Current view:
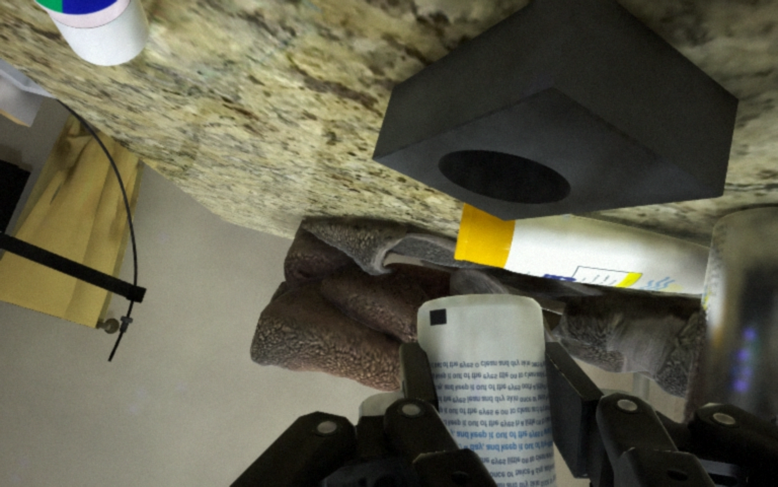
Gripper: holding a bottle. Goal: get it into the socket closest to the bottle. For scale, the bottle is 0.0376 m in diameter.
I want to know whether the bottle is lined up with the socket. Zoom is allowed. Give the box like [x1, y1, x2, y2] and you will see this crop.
[230, 27, 690, 487]
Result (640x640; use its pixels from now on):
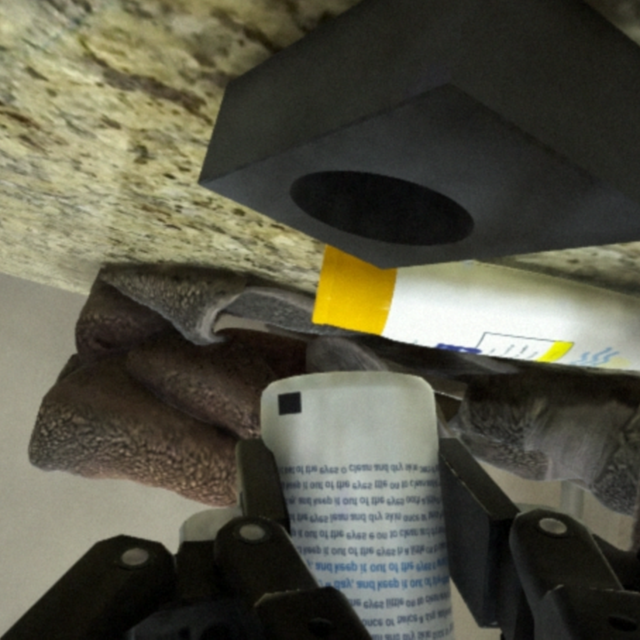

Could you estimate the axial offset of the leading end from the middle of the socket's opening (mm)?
36

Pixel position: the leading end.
(344, 381)

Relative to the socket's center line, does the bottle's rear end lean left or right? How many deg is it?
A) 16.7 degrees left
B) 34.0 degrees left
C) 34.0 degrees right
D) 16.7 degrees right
D

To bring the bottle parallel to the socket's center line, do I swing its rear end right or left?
Left

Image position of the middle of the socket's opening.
(378, 211)

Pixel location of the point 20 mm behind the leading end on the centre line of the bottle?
(350, 474)

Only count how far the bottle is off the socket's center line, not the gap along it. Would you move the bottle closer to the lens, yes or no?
Yes

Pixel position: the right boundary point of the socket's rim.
(472, 231)

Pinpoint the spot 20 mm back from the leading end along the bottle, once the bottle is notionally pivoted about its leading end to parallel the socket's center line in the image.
(322, 470)

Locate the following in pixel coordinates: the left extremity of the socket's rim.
(289, 192)

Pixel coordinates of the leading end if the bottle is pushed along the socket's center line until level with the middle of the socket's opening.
(382, 230)

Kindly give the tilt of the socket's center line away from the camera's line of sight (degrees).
69.8

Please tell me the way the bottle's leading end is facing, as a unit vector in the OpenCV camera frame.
[-0.01, -0.97, 0.25]

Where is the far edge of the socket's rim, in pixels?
(372, 239)

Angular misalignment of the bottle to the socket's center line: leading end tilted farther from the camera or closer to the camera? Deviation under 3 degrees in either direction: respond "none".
none

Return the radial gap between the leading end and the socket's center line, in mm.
12
